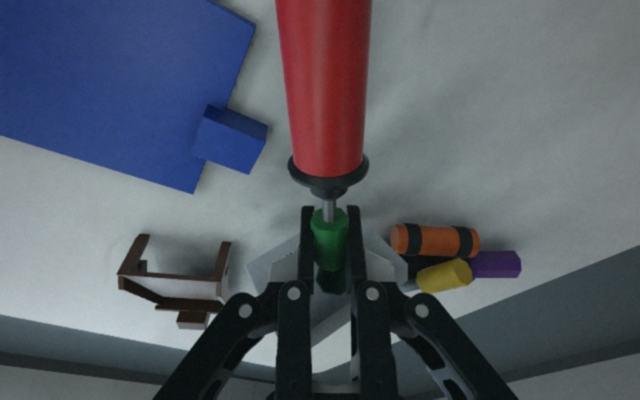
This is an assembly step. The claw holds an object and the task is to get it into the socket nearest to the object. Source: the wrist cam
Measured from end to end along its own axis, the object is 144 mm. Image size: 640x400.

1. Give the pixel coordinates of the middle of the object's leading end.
(330, 258)

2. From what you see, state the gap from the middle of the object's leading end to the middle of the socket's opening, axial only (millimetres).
16

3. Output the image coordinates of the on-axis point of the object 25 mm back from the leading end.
(329, 222)

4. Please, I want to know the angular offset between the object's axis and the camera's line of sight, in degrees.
39

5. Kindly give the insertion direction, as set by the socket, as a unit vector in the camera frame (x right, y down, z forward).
[0.20, 0.68, 0.70]

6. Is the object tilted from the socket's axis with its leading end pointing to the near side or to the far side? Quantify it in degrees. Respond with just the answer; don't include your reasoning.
3° to the near side

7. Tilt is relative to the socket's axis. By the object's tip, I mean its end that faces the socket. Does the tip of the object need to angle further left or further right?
Further right

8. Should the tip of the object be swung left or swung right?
It should be swung right.

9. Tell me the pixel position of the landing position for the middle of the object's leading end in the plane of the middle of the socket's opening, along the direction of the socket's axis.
(336, 274)

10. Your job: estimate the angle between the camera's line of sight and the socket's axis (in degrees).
31

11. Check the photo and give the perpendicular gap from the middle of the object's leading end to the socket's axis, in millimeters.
0

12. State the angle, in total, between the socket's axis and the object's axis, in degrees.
11
